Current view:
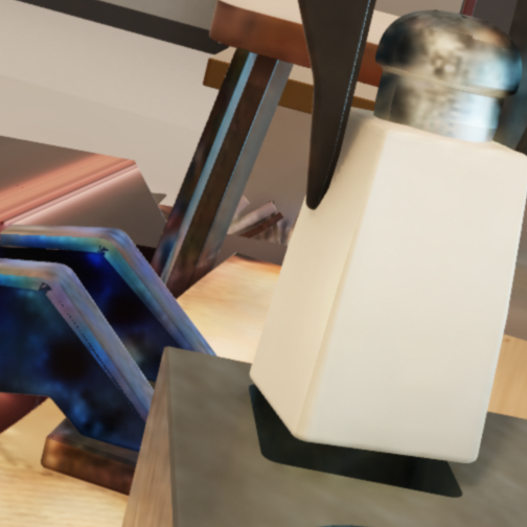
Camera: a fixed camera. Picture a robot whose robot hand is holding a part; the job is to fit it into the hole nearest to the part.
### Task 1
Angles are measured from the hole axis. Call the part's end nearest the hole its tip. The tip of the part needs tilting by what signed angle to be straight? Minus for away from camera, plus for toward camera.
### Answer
-4°
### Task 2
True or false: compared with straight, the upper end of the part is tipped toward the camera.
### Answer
False
